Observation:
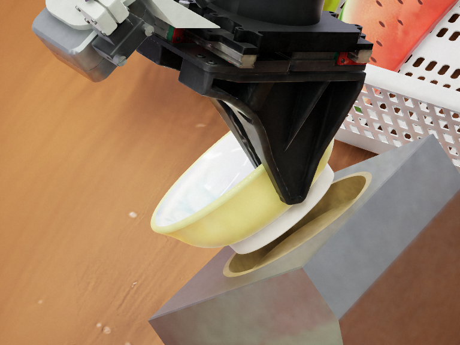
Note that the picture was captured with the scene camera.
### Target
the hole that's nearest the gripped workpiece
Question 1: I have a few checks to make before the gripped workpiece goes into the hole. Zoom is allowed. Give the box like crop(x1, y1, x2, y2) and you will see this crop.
crop(160, 90, 400, 330)
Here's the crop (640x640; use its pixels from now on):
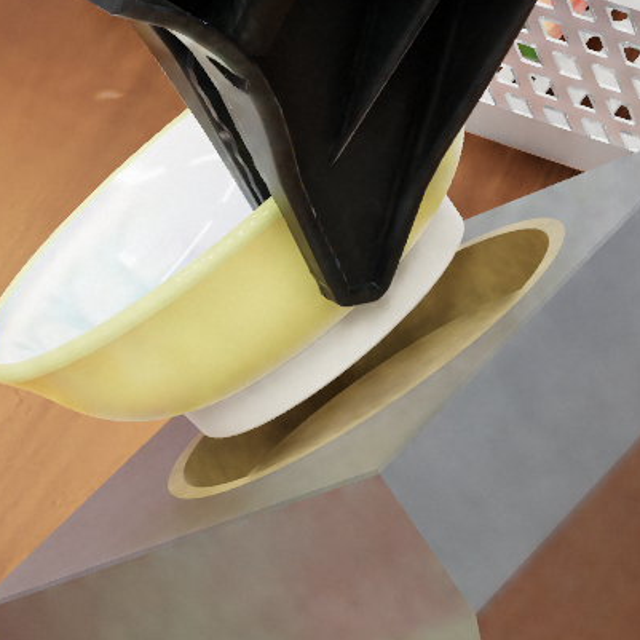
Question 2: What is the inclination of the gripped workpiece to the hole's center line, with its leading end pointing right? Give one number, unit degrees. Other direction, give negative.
5.5
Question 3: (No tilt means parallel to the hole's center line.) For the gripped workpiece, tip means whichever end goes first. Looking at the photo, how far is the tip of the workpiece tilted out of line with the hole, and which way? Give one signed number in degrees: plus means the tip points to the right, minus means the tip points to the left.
5.5°
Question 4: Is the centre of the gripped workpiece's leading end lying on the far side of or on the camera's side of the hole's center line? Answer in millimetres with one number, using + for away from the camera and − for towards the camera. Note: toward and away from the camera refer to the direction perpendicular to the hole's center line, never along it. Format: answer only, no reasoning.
4.0
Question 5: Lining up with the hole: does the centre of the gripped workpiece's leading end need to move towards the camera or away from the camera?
towards
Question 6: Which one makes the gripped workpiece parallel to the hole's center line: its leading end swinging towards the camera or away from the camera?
towards
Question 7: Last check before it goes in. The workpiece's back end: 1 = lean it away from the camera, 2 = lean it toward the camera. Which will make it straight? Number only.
1
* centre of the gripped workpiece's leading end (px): (333, 326)
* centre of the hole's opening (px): (364, 356)
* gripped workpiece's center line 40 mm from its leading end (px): (209, 178)
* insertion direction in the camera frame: [0.56, 0.81, 0.17]
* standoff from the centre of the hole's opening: 8.0 mm
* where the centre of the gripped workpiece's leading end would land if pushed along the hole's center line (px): (355, 358)
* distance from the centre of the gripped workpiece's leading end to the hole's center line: 4.4 mm
